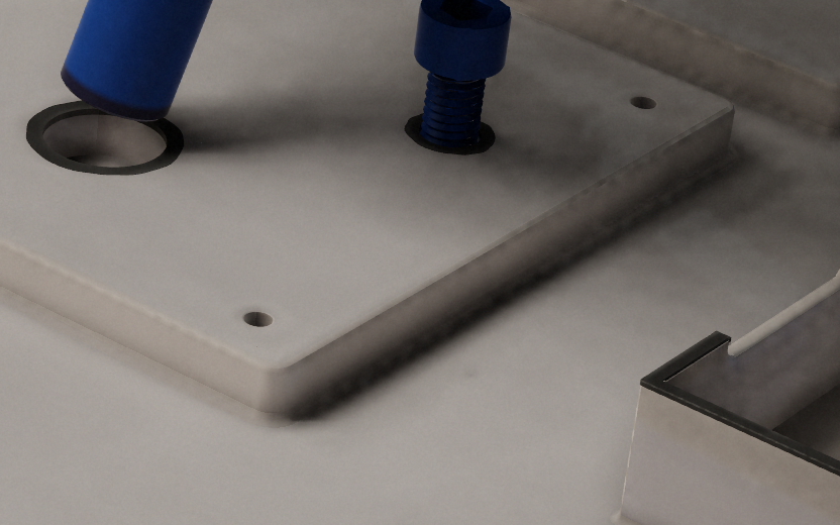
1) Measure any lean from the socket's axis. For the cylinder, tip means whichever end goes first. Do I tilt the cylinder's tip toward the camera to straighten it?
No.
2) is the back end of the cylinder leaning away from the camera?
yes
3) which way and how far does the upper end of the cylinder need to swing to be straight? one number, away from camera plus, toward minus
-5.1°
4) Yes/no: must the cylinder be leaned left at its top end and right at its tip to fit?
yes
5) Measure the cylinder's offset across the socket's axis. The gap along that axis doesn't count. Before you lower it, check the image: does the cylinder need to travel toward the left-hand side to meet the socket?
Yes
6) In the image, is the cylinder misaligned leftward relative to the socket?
No
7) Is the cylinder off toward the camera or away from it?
away
